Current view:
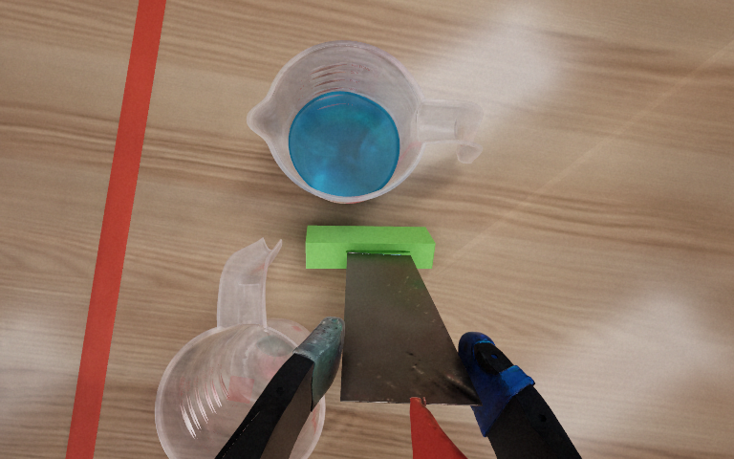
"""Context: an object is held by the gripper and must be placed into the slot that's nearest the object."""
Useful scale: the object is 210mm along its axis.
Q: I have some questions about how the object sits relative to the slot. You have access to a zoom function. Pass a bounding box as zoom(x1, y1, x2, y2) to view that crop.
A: zoom(220, 159, 520, 459)
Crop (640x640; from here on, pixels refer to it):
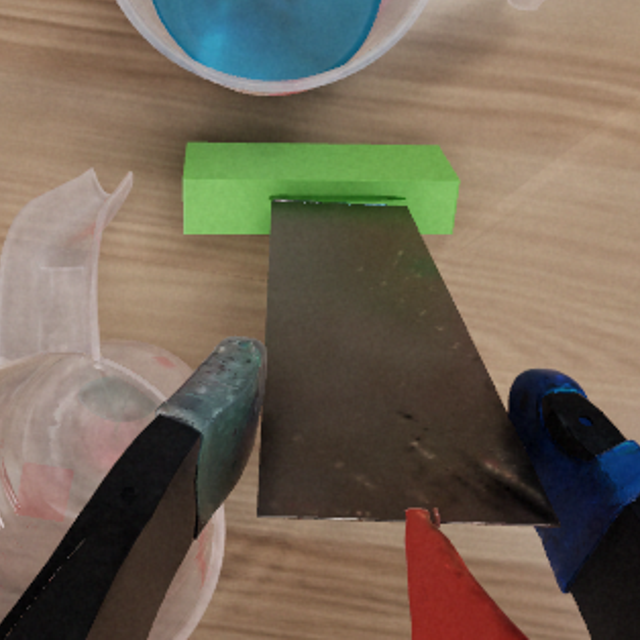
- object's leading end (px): (339, 202)
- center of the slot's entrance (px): (337, 197)
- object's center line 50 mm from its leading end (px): (356, 259)
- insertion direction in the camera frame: [-0.10, -0.39, 0.91]
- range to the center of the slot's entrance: 26.6 cm
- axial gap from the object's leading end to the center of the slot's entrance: 2.9 mm
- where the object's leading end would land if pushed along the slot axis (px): (338, 198)
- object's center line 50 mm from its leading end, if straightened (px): (363, 287)

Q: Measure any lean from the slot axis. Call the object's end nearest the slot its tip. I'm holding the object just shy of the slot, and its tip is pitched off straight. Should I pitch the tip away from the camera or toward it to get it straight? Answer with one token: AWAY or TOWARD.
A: TOWARD

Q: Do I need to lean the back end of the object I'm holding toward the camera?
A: No.
